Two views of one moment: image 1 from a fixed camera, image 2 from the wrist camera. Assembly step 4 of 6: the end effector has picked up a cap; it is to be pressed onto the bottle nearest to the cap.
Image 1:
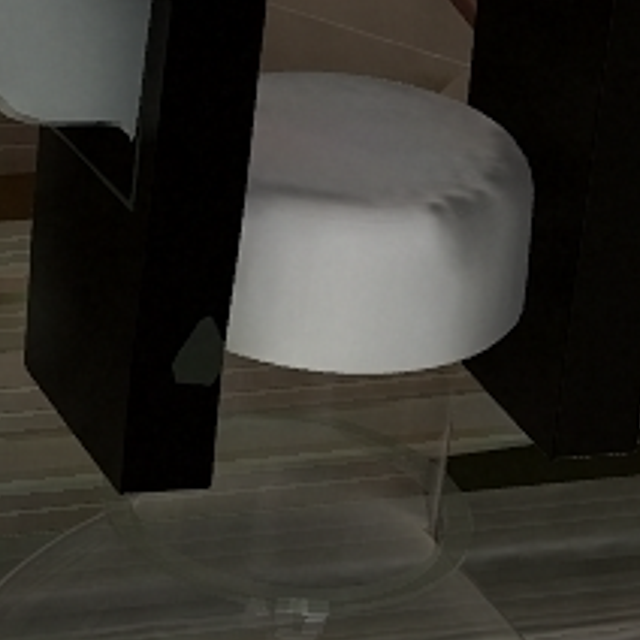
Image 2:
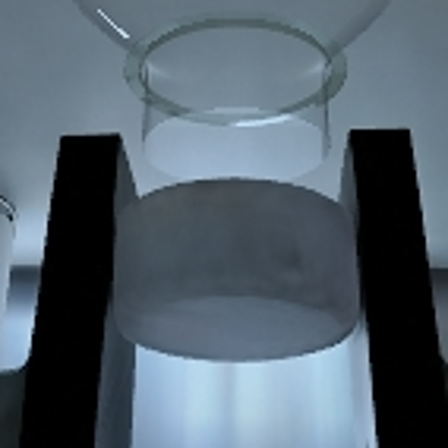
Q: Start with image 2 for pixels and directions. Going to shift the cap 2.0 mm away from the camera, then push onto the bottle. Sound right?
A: No. That move goes the wrong way. Swing the cap's tail end 4 degrees away from the camera, pivoting on its leading end. Move the cap 2.0 mm towards the camera. Then push it straight on.
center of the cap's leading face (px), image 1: [327, 288]
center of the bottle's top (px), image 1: [304, 386]
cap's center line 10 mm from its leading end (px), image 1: [340, 162]
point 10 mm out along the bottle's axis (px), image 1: [321, 268]
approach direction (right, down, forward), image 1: [-0.13, 0.83, 0.54]
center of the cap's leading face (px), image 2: [234, 231]
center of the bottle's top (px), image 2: [235, 150]
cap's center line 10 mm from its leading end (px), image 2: [234, 316]
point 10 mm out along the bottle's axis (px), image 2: [235, 230]
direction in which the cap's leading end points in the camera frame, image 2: [0.02, -0.83, 0.55]
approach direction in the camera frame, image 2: [0.01, -0.87, 0.49]
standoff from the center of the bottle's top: 9.4 mm
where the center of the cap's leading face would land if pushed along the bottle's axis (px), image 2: [234, 157]
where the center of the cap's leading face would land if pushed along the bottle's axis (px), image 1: [311, 400]
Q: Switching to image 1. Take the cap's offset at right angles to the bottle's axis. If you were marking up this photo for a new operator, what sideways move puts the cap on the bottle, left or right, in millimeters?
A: Left, 0.6 mm
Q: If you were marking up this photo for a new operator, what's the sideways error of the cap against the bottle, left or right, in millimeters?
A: Right, 0.6 mm
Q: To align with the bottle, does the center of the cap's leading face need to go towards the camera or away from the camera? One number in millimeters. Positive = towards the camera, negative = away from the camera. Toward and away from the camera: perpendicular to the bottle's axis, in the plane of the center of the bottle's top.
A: -1.9
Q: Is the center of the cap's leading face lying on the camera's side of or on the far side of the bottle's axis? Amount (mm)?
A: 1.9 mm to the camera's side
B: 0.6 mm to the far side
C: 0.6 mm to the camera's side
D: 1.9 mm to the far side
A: A
